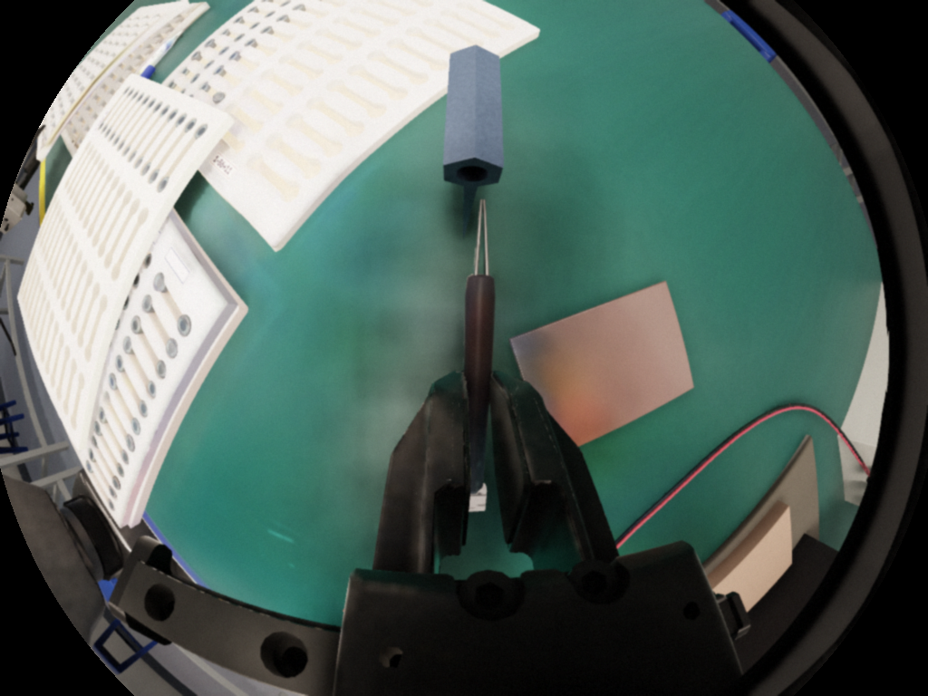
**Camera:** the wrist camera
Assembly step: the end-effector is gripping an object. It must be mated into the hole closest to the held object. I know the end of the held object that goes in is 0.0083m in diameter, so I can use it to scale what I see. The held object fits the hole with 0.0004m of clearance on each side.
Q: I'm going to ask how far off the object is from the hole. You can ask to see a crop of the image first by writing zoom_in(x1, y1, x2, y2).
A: zoom_in(370, 130, 560, 320)
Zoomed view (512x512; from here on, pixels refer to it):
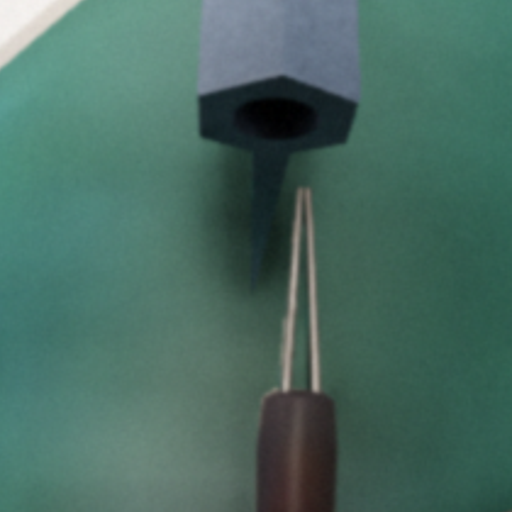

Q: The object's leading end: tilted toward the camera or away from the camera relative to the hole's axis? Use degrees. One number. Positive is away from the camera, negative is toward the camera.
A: -14

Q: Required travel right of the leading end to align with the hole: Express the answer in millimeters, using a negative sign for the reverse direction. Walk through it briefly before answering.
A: Leading end at x=304, y=187, hole at x=276, y=119
Gap along the axis ≈ 5.5 mm
Pushed straight in, it lands at x=304, y=142
Its miss has a component of 28.6 px right
Scale that way ≈ 9.52 px/mm
Offset = 28.6 / 9.52 = 3.0 mm
Final answer: -3.0

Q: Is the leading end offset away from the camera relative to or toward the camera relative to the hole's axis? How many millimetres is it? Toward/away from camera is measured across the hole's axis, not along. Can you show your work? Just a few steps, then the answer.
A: Leading end at x=304, y=187, hole at x=276, y=119
Gap along the axis ≈ 5.5 mm
Pushed straight in, it lands at x=304, y=142
Its miss has a component of 22.6 px away from the camera
Scale that way ≈ 4.34 px/mm
Offset = 22.6 / 4.34 = 5.2 mm
Final answer: Away, 5.2 mm

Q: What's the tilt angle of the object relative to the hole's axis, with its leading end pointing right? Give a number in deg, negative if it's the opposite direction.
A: 1
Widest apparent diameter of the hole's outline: 90 px
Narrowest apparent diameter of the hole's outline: 42 px
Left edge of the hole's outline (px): x=231, y=119
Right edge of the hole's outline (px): x=321, y=120
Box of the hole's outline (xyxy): [231, 97, 320, 139]
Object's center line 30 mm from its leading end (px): x=296, y=463
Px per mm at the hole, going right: 9.8
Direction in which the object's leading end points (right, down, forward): [0.02, -0.96, -0.26]
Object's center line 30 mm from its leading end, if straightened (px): x=301, y=463
